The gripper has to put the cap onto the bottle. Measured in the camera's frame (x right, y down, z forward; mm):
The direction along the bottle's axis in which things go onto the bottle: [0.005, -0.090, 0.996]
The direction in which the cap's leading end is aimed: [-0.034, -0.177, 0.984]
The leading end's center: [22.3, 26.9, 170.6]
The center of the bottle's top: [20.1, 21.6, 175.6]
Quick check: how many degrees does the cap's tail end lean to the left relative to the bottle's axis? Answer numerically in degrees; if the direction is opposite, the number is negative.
-2

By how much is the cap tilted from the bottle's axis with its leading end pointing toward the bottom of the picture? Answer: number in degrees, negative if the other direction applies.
-5

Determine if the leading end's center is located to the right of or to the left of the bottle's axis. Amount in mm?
2.2 mm right

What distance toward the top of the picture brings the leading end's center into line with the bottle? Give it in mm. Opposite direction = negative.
4.9
